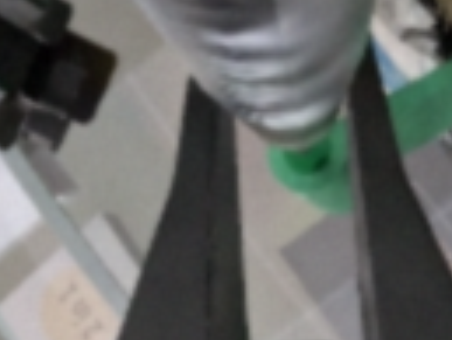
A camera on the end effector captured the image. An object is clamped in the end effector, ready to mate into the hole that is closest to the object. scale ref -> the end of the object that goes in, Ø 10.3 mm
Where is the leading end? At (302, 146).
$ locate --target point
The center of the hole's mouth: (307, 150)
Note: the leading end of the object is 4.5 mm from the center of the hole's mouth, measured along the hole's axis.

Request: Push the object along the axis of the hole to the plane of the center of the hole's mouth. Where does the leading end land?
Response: (307, 150)
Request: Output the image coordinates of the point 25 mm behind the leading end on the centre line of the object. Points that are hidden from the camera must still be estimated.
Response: (298, 128)
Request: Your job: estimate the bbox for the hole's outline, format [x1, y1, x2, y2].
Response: [283, 125, 331, 175]
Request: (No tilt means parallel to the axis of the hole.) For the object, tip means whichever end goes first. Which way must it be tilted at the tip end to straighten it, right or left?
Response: right
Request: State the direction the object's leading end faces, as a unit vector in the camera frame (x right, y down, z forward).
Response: [0.03, 0.25, 0.97]
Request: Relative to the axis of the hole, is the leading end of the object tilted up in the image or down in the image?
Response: up
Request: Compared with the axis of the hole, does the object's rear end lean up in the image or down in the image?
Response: down
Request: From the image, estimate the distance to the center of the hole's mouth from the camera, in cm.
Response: 19.0 cm
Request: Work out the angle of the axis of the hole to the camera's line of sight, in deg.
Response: 22
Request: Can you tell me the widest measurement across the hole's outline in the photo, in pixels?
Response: 50
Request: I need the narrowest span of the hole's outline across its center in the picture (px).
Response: 47
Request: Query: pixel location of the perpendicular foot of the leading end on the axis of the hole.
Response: (302, 145)
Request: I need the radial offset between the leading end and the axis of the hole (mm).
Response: 0.1
